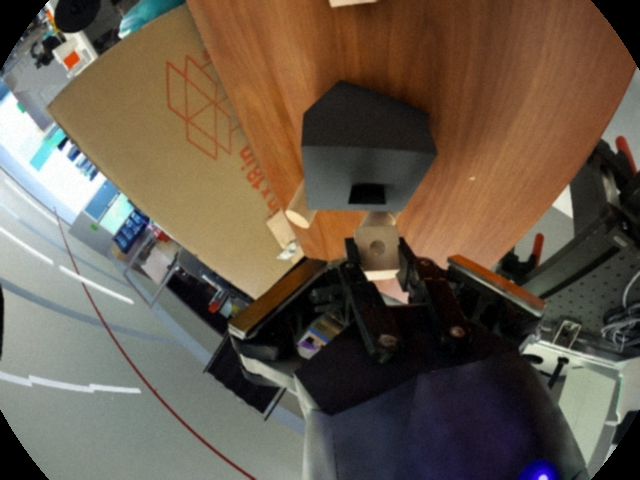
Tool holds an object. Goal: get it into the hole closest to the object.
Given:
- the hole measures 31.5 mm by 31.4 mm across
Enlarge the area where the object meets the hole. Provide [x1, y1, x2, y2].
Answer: [300, 150, 460, 310]
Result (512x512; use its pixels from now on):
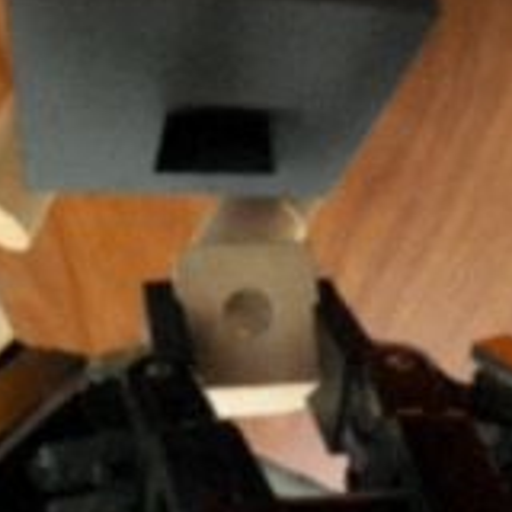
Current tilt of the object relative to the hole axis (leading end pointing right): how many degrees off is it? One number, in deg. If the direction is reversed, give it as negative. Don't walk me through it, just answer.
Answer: 0
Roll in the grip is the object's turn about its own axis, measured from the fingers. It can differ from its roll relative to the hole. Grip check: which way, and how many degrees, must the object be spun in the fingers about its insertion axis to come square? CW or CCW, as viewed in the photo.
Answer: CW 5°
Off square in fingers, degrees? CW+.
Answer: -5°
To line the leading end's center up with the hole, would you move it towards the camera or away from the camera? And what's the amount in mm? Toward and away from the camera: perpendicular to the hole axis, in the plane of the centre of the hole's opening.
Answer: Towards, 0.5 mm
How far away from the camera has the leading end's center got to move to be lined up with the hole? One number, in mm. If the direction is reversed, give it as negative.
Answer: -0.5
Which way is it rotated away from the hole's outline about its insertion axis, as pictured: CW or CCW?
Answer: CCW
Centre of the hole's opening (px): [225, 143]
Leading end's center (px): [237, 267]
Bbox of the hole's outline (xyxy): [153, 104, 306, 176]
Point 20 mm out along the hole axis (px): [232, 219]
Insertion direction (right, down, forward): [0.01, -0.94, 0.35]
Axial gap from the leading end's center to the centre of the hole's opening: 31.4 mm
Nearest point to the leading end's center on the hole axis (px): [236, 266]
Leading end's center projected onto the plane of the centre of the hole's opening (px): [227, 144]
